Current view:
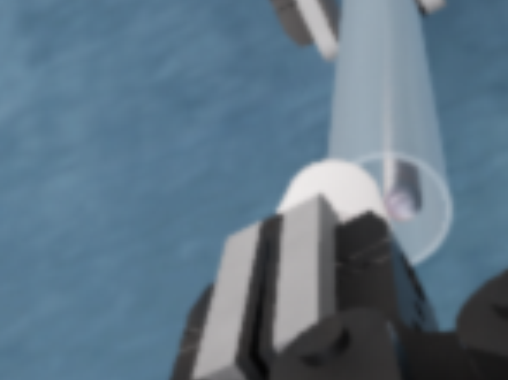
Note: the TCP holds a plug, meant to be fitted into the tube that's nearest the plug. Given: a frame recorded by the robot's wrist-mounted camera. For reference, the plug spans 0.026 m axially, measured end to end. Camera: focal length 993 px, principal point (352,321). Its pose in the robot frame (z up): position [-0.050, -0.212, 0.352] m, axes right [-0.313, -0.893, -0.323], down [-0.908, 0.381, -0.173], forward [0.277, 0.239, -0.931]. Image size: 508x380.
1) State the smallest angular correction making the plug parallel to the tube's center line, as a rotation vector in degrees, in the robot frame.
[0, -1, 0]
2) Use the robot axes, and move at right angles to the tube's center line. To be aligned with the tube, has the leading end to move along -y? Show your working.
Move right ≈ 8.6 mm, along [-0.33, -0.89, -0.32]
Move farther from the camera ≈ 2.4 mm, along [-0.64, 0.46, -0.62]
y: 8.6 × -0.89 + 2.4 × 0.46 = -6.6 mm
Answer: yes
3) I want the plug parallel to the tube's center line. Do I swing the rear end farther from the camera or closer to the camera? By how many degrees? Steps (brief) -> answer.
Leading end at (334,204)
10 mm back along its center line: (332,230)
If it were straight, that would be at (332,231)
The difference has a component of 1.1 px closer to the camera
At about 6.01 px/mm, that's 1.1 / 6.01 = 0.2 mm
Its rear end leans asin(0.2 / 10) = 1° that way, so its leading end points farther from the camera
Answer: 1° farther
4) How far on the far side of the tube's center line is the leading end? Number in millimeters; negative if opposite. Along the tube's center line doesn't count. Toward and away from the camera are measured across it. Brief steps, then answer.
Leading end at (334,204), tube at (387,214)
Gap along the axis ≈ 1.7 mm
Pushed straight in, it lands at (334,199)
Its miss has a component of 13.7 px closer to the camera
Scale that way ≈ 5.69 px/mm
Offset = 13.7 / 5.69 = 2.4 mm
Answer: -2.4
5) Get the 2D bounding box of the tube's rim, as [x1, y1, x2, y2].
[330, 160, 444, 265]
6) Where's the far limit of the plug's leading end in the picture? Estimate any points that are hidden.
(334,247)
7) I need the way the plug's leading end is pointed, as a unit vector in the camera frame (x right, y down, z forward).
[0.01, -0.49, 0.87]
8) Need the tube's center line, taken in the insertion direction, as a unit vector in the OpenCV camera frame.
[0.01, -0.51, 0.86]
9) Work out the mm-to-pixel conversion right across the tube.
6.2
